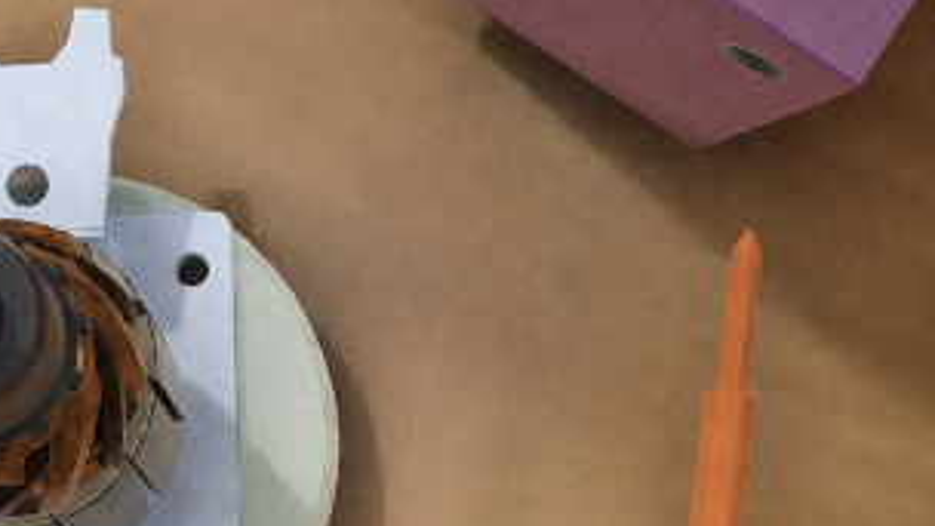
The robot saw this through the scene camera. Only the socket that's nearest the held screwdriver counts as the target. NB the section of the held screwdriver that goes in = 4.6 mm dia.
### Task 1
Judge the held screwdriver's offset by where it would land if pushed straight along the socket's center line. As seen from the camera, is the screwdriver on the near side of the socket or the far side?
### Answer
far

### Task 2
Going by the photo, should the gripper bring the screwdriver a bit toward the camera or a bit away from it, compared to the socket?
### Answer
A bit toward the camera, 2.6 mm.

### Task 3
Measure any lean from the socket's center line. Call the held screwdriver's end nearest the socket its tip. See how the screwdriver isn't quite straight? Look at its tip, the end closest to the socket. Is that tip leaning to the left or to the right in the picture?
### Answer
Left

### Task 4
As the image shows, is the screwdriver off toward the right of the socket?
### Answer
Yes

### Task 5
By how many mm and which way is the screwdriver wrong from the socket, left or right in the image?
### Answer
7.7 mm right

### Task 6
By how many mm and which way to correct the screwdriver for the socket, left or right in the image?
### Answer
7.7 mm left
